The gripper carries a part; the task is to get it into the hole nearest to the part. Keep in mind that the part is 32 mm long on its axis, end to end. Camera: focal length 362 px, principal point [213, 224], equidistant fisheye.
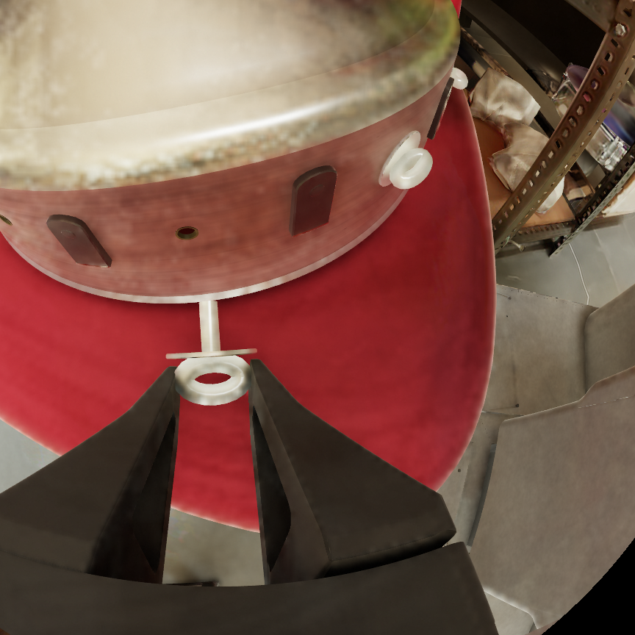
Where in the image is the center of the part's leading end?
[208, 302]
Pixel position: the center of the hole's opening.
[187, 233]
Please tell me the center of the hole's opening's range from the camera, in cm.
12.2 cm
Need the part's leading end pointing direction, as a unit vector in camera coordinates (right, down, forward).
[-0.06, -0.94, 0.34]
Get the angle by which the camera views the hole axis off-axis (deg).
57
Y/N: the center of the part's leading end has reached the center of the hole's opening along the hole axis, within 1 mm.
No
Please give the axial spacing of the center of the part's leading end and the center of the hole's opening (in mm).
25.0
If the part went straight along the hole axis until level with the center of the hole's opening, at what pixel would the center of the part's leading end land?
[202, 233]
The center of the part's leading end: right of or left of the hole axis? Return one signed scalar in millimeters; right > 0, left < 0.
5.1
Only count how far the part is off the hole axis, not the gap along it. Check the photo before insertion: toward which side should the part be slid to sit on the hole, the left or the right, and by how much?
The left, 5.1 mm
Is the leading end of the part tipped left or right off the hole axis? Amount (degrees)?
1° right
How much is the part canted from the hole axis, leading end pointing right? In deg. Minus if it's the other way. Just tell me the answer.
1
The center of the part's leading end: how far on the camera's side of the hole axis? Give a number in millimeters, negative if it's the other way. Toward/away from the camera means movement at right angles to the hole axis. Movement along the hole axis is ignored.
-0.6
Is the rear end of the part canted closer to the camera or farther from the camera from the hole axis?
Farther
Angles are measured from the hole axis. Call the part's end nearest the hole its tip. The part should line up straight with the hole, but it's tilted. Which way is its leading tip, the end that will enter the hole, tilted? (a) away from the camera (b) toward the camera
b
